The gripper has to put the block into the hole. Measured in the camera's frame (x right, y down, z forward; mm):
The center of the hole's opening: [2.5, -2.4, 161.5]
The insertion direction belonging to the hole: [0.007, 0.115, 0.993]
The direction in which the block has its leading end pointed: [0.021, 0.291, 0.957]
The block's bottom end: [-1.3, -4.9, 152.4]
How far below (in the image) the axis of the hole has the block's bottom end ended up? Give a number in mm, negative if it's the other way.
-1.5
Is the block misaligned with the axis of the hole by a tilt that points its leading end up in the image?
No
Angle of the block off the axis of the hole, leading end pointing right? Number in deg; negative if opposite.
1
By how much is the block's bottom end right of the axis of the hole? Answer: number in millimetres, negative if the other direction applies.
-3.7
